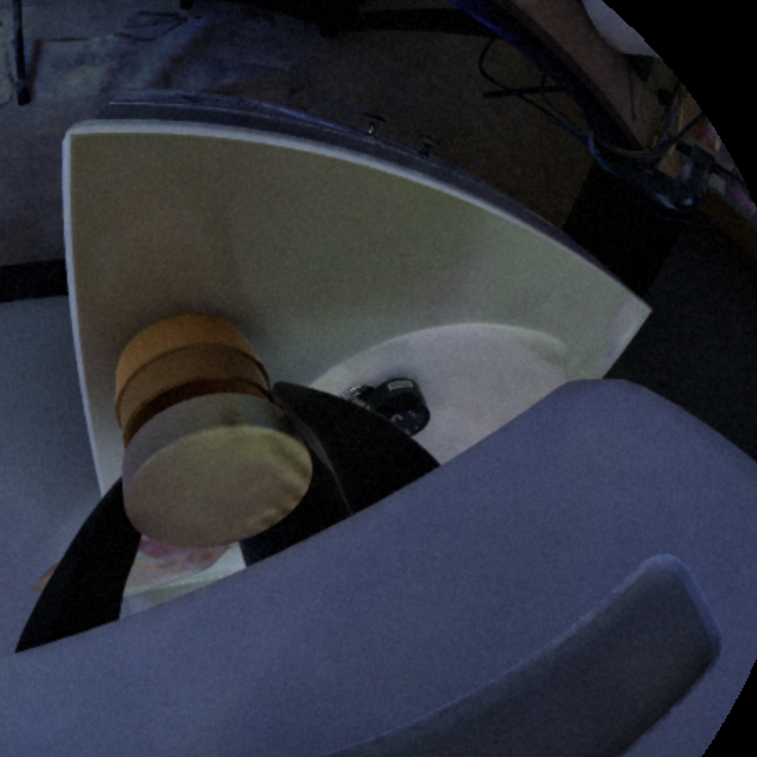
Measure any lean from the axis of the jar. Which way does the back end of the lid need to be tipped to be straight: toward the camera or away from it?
The back end needs to be tipped away from the camera.
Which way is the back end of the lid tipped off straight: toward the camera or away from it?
The back end is tipped toward the camera.
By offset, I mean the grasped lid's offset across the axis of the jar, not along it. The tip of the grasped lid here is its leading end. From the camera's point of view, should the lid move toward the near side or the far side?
Toward the near side.
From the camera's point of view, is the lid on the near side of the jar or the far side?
The far side.
